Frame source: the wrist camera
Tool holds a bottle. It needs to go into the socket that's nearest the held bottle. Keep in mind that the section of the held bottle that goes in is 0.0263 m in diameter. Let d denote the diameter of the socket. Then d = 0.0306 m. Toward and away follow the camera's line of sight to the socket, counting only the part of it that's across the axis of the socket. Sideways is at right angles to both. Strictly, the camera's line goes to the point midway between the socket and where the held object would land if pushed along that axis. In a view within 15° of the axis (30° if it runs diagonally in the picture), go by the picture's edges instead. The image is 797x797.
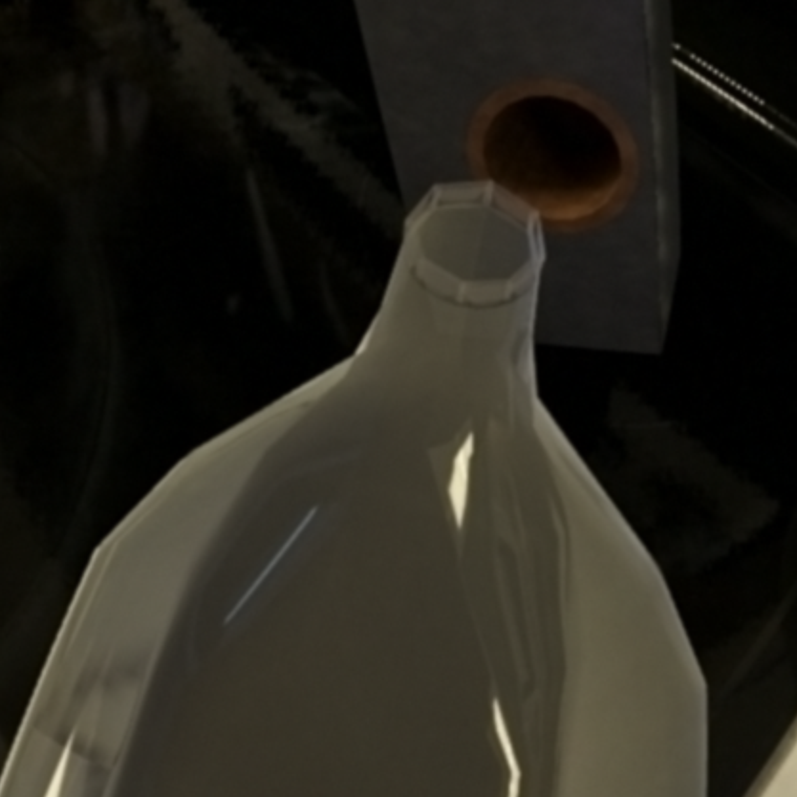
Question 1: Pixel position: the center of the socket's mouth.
x=550, y=160

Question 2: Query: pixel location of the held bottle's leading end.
x=475, y=236

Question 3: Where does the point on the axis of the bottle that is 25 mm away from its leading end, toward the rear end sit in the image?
x=453, y=337

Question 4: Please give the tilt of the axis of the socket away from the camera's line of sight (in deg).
34

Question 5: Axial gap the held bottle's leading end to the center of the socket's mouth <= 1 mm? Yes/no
no

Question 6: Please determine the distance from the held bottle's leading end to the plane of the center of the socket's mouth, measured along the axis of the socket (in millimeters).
33.6

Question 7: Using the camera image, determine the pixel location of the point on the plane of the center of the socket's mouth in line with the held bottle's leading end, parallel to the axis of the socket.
x=525, y=145

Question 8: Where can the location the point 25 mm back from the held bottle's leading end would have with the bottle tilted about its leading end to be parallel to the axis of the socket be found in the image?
x=424, y=329

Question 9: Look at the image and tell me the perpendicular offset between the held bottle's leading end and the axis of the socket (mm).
6.2
